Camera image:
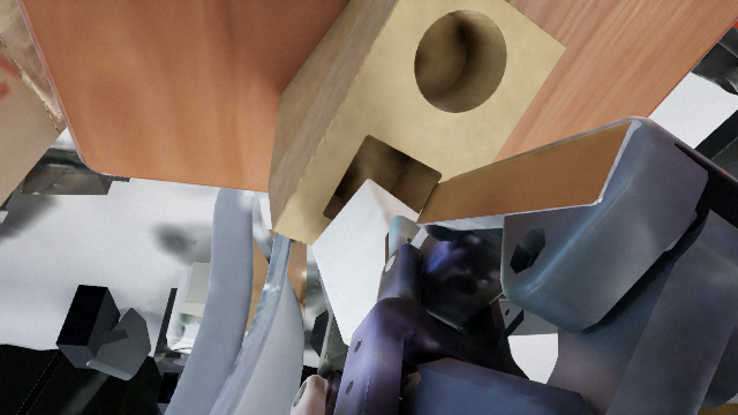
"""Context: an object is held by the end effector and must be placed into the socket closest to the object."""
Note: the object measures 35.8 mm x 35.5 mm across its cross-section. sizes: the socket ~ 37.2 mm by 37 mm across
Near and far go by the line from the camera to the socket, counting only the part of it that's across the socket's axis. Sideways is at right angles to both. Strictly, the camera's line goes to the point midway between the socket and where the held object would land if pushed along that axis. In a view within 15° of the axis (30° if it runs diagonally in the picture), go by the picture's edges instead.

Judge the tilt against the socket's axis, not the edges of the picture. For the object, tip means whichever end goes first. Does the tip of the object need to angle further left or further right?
Further left
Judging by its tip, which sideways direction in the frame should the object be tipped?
Left
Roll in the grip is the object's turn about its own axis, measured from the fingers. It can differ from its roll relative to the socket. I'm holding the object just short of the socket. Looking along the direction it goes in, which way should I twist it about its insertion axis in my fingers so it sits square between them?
Counterclockwise
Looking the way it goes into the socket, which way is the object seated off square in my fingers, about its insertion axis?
Clockwise
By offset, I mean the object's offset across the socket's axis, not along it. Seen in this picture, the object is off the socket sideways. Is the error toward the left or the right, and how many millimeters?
Toward the left, 11.9 mm
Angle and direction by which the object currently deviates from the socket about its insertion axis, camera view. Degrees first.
9° clockwise
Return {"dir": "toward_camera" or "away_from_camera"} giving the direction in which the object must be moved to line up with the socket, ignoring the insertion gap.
{"dir": "toward_camera"}
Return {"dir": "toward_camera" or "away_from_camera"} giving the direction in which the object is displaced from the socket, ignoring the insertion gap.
{"dir": "away_from_camera"}
